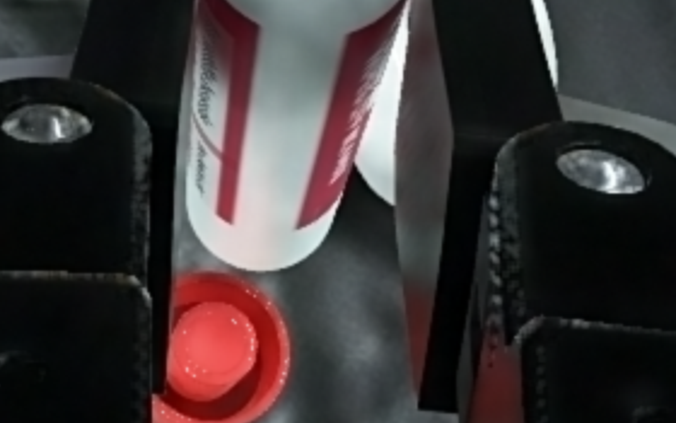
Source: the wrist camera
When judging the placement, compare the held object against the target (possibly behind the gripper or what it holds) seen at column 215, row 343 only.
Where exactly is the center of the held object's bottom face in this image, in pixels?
[260, 199]

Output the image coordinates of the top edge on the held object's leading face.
[260, 128]

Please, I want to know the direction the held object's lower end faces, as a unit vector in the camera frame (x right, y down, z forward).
[-0.04, 0.28, 0.96]

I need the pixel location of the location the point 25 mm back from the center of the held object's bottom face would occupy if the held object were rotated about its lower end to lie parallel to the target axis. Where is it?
[296, 141]

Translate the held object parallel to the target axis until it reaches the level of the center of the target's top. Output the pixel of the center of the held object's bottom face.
[255, 208]

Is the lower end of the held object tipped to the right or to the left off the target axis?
right

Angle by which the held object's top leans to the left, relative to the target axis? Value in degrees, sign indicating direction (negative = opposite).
6

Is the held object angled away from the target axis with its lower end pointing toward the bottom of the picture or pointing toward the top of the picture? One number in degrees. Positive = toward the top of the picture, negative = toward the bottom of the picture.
0

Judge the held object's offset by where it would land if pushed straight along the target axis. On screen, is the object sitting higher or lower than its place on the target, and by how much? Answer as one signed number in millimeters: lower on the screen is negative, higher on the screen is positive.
+15.8 mm

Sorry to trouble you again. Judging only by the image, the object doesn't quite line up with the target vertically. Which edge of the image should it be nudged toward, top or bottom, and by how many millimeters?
Bottom, 15.8 mm
